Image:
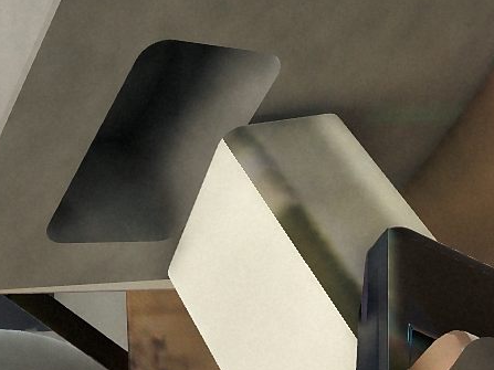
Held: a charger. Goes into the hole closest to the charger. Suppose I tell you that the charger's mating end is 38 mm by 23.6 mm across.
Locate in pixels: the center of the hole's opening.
(163, 151)

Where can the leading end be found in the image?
(249, 197)

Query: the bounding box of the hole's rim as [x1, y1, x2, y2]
[38, 35, 289, 244]

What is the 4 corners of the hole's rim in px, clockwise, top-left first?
(145, 35), (289, 56), (176, 240), (38, 244)

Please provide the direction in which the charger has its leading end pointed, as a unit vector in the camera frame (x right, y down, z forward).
[-0.48, -0.66, 0.57]

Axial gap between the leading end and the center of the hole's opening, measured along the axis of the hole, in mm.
0.3 mm

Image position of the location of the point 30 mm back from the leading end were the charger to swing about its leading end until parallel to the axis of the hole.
(338, 339)

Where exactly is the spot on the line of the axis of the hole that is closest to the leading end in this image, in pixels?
(164, 152)

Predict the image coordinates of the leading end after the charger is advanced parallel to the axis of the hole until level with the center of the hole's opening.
(248, 196)

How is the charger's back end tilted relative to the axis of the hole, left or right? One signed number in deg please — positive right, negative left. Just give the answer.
1

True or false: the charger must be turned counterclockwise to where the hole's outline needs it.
False

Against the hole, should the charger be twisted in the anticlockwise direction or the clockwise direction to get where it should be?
clockwise

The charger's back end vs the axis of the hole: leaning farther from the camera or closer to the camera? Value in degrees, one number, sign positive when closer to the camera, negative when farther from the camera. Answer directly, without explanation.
-1

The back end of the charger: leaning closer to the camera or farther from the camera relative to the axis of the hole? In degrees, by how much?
Farther, 1°

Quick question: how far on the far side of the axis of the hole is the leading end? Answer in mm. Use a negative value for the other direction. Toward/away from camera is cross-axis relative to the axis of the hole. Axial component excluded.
22.6
